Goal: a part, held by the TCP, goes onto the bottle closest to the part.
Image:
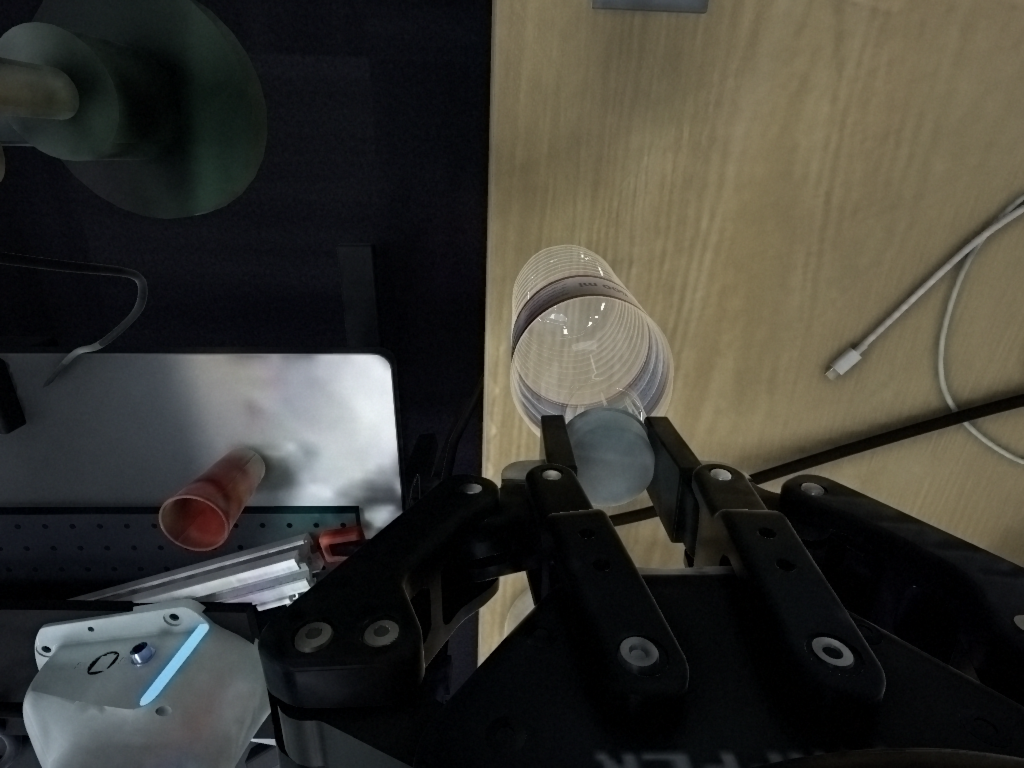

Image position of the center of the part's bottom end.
[603, 448]

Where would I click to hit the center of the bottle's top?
[610, 435]

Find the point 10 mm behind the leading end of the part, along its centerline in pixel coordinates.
[608, 465]

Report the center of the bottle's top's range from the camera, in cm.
17.4 cm

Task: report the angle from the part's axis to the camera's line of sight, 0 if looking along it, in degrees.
31 degrees

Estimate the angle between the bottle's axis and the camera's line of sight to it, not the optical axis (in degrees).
30 degrees

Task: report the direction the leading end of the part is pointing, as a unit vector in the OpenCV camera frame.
[0.00, -0.39, 0.92]

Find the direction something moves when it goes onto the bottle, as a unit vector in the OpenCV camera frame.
[0.01, -0.39, 0.92]

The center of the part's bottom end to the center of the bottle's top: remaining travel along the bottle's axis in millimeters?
3.0 mm

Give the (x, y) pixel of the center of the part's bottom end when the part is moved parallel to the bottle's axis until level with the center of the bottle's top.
[601, 443]

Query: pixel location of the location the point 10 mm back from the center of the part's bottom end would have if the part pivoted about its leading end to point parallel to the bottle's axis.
[608, 465]

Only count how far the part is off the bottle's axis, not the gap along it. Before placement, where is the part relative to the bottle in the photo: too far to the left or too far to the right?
It's too far to the left.

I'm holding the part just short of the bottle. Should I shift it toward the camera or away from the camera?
I should shift it toward the camera.

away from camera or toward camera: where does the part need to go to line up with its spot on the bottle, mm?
toward camera, 2.1 mm
